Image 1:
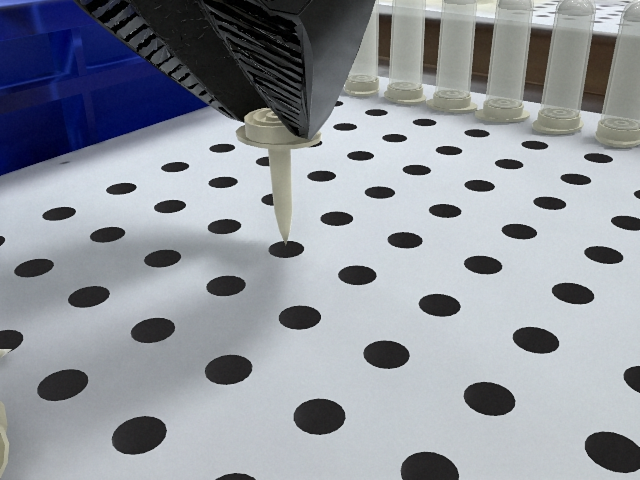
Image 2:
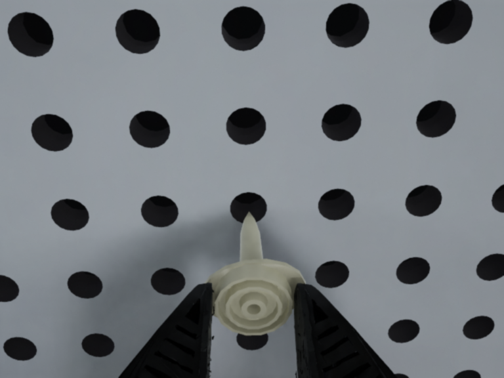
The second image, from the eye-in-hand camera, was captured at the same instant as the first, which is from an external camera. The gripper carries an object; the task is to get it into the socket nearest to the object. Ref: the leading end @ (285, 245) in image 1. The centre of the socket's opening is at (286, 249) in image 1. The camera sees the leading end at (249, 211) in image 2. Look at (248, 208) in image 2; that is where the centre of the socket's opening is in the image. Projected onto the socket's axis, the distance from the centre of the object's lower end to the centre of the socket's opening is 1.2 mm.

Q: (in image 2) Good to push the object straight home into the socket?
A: Yes. It's lined up and straight, so push it straight in.
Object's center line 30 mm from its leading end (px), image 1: (278, 145)
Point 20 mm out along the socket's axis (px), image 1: (283, 184)
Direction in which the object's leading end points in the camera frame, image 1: [0.04, 0.88, 0.48]
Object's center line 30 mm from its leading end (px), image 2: (252, 282)
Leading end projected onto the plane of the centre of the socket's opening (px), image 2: (248, 209)
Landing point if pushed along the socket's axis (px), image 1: (286, 249)
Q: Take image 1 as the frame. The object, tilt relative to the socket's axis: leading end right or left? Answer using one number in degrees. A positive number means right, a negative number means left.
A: 1
